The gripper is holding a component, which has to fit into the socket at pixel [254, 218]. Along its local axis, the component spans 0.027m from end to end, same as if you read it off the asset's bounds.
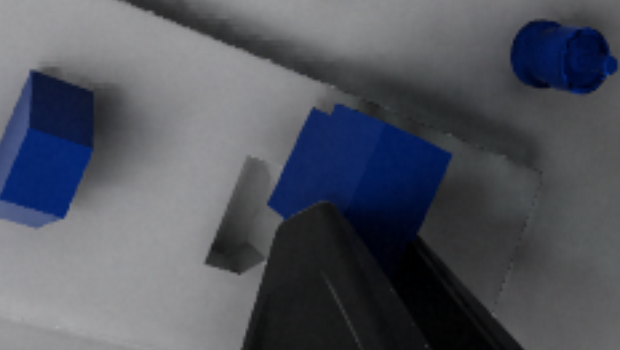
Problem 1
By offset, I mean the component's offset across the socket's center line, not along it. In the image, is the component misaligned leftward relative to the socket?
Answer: No
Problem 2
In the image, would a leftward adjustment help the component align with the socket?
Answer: Yes
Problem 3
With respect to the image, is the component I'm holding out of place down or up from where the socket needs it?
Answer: up
